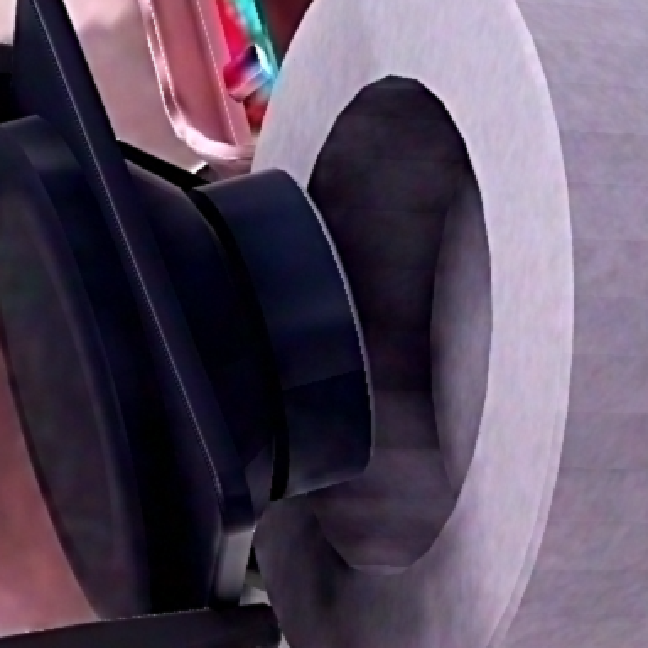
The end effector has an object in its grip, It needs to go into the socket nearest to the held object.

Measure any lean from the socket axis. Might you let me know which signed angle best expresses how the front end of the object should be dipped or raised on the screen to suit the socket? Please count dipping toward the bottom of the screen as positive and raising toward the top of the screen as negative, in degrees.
+16.9°
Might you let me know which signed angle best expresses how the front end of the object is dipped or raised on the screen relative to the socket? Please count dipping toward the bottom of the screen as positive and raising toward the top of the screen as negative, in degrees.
-16.9°
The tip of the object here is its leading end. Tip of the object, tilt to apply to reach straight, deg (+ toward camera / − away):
-8.5°
